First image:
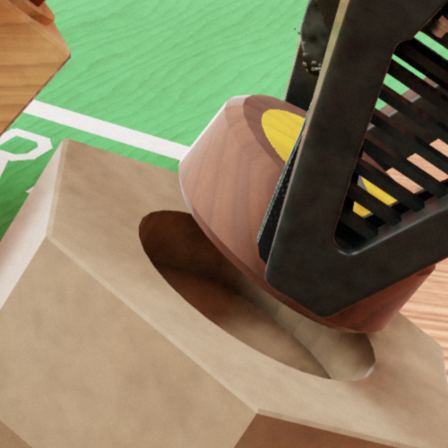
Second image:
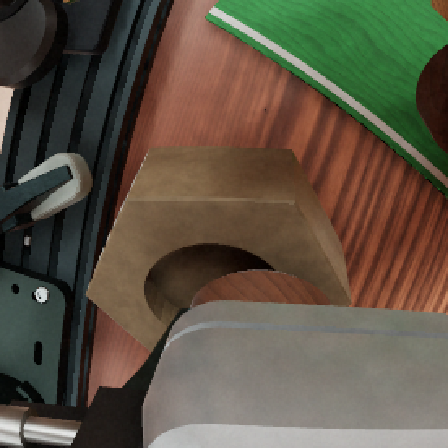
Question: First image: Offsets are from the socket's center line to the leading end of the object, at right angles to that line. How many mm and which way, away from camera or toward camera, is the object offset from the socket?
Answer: 17.6 mm away from the camera.

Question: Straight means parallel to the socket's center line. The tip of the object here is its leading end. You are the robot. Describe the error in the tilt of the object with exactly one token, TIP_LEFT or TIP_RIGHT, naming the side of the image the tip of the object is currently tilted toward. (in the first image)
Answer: TIP_LEFT

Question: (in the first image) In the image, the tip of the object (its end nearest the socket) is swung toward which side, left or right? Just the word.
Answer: left

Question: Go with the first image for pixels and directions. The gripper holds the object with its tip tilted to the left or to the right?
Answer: The tip is tilted to the left.
